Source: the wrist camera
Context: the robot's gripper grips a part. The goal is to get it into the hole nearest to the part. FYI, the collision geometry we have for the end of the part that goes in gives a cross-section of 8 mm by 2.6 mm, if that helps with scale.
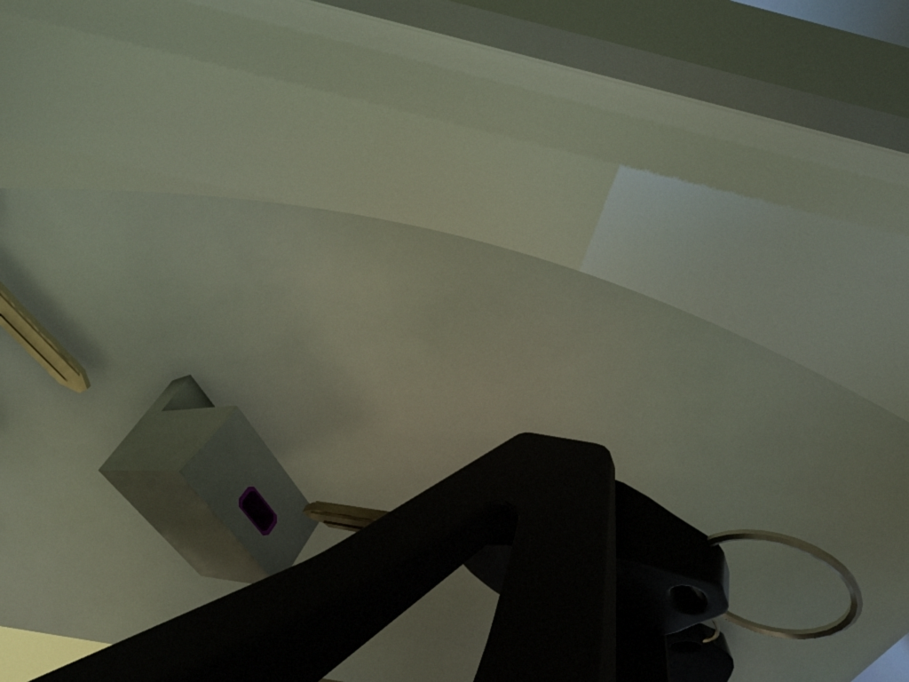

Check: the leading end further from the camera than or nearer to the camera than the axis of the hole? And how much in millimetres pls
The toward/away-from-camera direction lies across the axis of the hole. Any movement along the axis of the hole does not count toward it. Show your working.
Leading end at (307, 511), hole at (258, 511)
Gap along the axis ≈ 14.4 mm
Pushed straight in, it lands at (259, 509)
Its miss has a component of 0.4 px further from the camera
Scale that way ≈ 3.6 px/mm
Offset = 0.4 / 3.6 = 0.1 mm
So: Further, 0.1 mm
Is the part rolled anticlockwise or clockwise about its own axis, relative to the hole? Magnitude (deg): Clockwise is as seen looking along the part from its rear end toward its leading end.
Anticlockwise, 13°
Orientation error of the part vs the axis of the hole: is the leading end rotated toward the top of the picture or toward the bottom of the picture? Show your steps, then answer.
Leading end at (307, 511)
50 mm back along its center line: (533, 548)
If it were straight, that would be at (536, 524)
The difference has a component of 24.4 px toward the bottom of the picture
At about 6.63 px/mm, that's 24.4 / 6.63 = 3.7 mm
Its rear end leans asin(3.7 / 50) = 4° that way, so its leading end points toward the top of the picture
So: Up
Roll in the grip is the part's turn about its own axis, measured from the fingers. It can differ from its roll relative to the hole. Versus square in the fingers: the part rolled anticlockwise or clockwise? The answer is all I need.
Anticlockwise
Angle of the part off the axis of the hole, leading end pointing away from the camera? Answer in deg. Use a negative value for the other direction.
+1
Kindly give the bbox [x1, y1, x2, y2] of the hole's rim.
[242, 491, 273, 530]
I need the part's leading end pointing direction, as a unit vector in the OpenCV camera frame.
[-0.85, 0.05, 0.52]
